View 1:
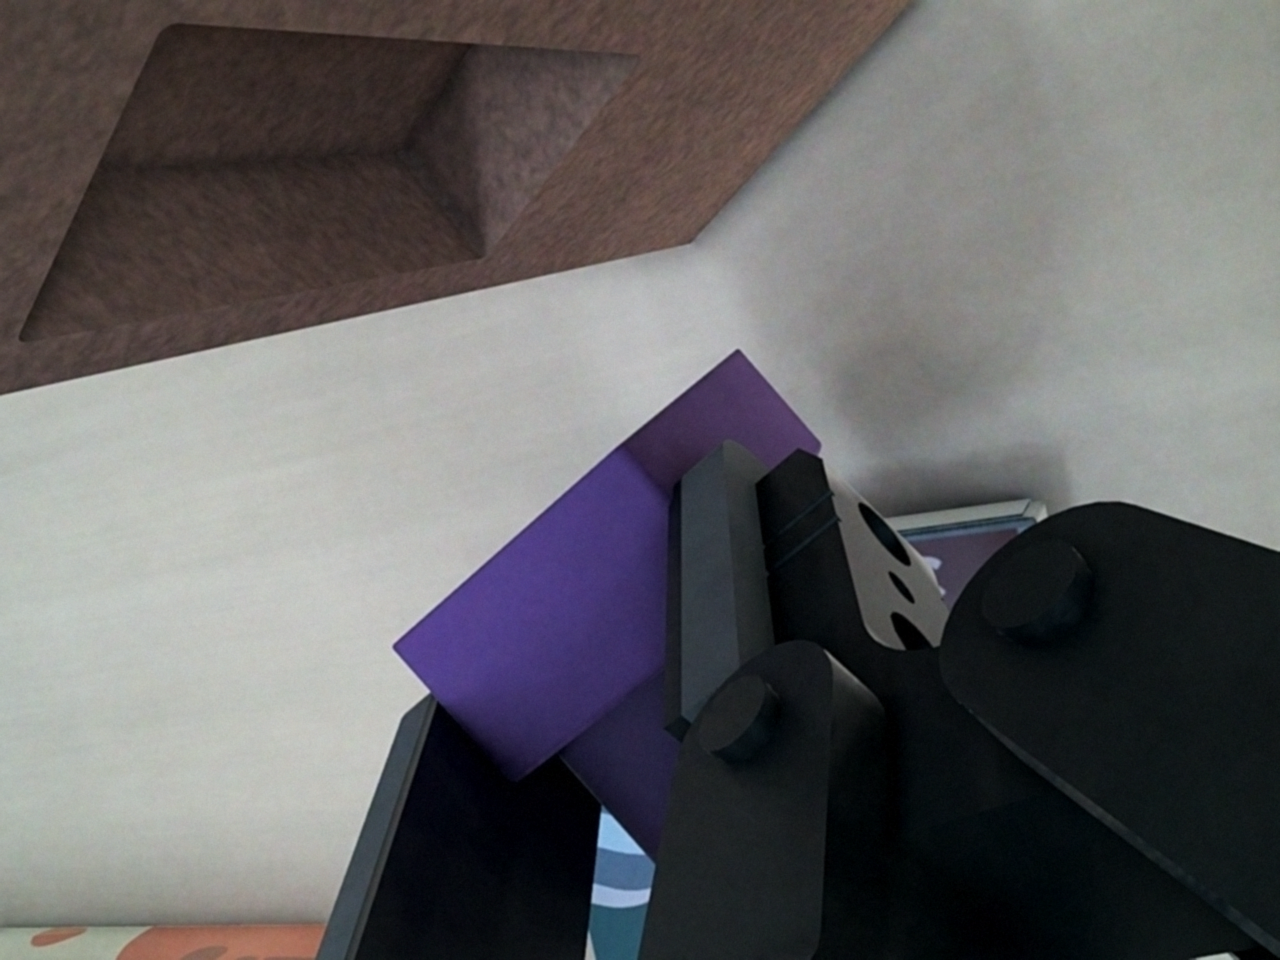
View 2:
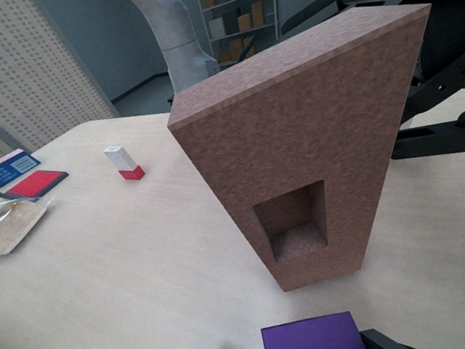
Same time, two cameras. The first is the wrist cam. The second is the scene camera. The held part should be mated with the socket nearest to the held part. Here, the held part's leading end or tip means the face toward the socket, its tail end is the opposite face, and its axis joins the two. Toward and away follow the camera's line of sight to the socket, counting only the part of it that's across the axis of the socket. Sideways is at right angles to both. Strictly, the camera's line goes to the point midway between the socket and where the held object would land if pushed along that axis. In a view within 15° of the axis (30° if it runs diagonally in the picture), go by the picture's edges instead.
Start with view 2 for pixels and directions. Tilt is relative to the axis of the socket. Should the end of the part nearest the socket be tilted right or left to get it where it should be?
left
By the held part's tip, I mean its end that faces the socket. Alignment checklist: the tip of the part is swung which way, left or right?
right
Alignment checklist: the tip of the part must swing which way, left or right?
left
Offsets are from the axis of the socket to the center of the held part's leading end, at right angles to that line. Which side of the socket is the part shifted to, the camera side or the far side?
The far side, 22.0 mm.
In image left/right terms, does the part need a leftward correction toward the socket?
No
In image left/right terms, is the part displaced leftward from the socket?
Yes
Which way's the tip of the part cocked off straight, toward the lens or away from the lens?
Toward
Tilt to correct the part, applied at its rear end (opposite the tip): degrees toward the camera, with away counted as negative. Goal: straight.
8°
